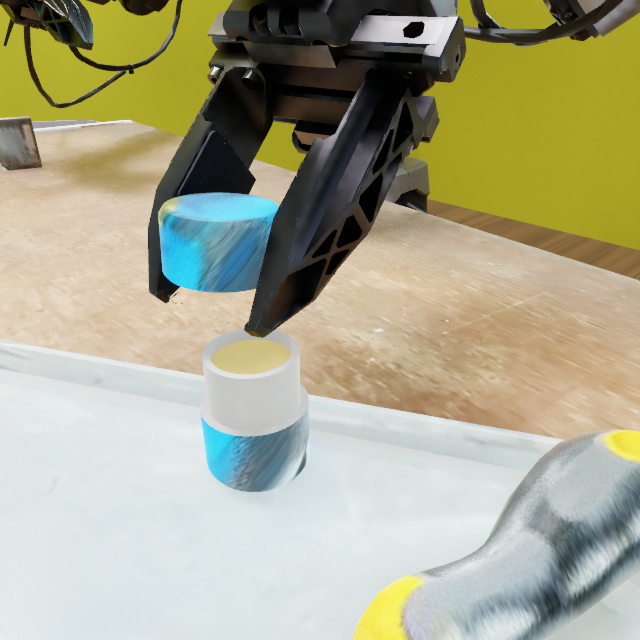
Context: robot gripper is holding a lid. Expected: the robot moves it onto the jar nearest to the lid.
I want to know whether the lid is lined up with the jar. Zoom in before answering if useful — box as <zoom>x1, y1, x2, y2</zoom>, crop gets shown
<zoom>70, 180, 350, 460</zoom>
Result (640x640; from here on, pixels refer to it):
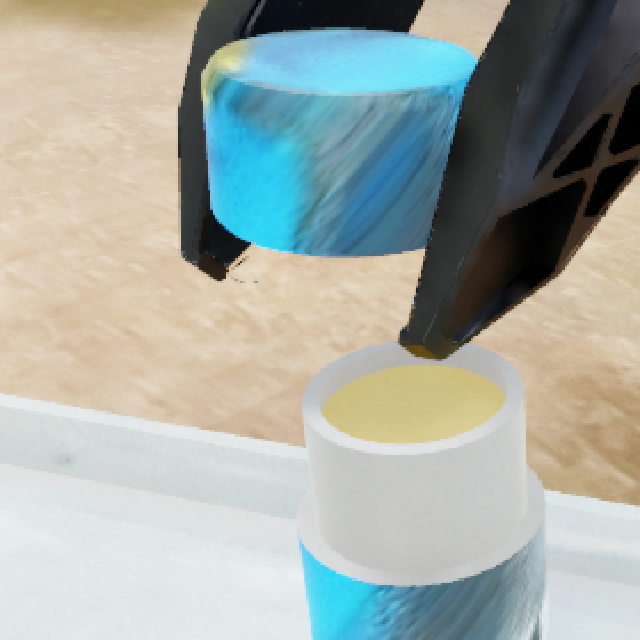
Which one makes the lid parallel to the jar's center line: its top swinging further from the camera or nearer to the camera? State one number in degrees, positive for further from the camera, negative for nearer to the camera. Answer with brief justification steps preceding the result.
If it were straight, the lid would be seen about 68° from end-on
It's seen about 69° from end-on
Its top leans 69 - 68 = 1° further from the camera, so its bottom points nearer to the camera
=> -1
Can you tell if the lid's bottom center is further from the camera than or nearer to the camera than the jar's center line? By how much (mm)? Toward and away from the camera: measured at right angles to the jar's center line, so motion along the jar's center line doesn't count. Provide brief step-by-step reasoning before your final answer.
Bottom at [350, 207], jar at [413, 392]
Gap along the axis ≈ 18.8 mm
Pushed straight on, it lands at [363, 339]
Its miss has a component of 56.9 px further from the camera
Scale that way ≈ 3.9 px/mm
Offset = 56.9 / 3.9 = 14.6 mm
=> 14.6 mm further
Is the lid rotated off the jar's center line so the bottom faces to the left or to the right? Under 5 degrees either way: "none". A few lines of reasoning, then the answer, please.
Bottom at [350, 207]
10 mm back along its center line: [348, 129]
If it were straight, that would be at [343, 130]
The difference has a component of 5.4 px to the right
At about 8.39 px/mm, that's 5.4 / 8.39 = 0.6 mm
Its top leans asin(0.6 / 10) = 3° that way, so its bottom points to the left
=> none
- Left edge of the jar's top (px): [299, 402]
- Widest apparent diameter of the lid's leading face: 272 px
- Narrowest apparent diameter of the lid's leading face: 97 px
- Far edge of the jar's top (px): [407, 339]
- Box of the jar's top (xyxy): [302, 339, 523, 454]
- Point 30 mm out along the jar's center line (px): [395, 160]
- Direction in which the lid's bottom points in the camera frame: [-0.05, 0.90, 0.44]
